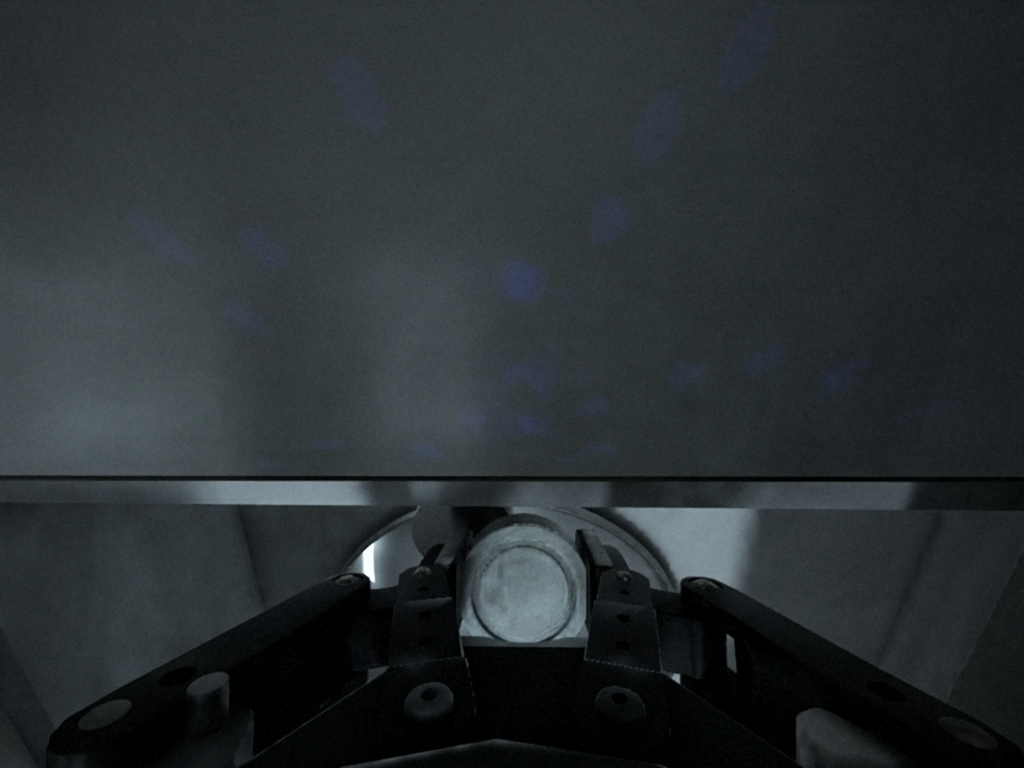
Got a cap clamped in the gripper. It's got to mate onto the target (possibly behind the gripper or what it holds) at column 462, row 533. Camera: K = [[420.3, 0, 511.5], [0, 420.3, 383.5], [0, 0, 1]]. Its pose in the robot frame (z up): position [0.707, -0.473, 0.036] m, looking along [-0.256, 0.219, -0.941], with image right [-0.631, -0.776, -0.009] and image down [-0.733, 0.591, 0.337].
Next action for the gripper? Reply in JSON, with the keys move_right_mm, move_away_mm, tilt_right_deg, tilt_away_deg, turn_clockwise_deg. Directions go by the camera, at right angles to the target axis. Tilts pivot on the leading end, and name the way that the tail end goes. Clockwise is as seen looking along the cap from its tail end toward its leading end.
{"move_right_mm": -22.8, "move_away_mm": 6.3, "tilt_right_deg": 2, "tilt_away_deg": 22, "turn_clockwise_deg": 0}
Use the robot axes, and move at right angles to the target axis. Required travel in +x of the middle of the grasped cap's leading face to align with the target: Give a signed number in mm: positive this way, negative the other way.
11
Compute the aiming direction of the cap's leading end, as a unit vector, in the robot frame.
[-0.29, 0.23, -0.93]
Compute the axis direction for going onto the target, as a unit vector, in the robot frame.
[0.00, 0.00, -1.00]
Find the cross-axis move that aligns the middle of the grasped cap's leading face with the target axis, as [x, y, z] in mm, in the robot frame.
[11.2, 20.8, 0.0]
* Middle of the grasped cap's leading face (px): (523, 574)
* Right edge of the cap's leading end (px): (584, 580)
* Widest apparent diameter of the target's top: 103 px
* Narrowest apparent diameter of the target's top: 84 px
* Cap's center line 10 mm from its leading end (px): (523, 588)
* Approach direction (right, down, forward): [0.01, -0.34, 0.94]
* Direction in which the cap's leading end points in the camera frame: [0.01, 0.04, 1.00]
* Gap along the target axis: 26 mm
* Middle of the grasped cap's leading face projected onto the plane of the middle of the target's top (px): (522, 524)
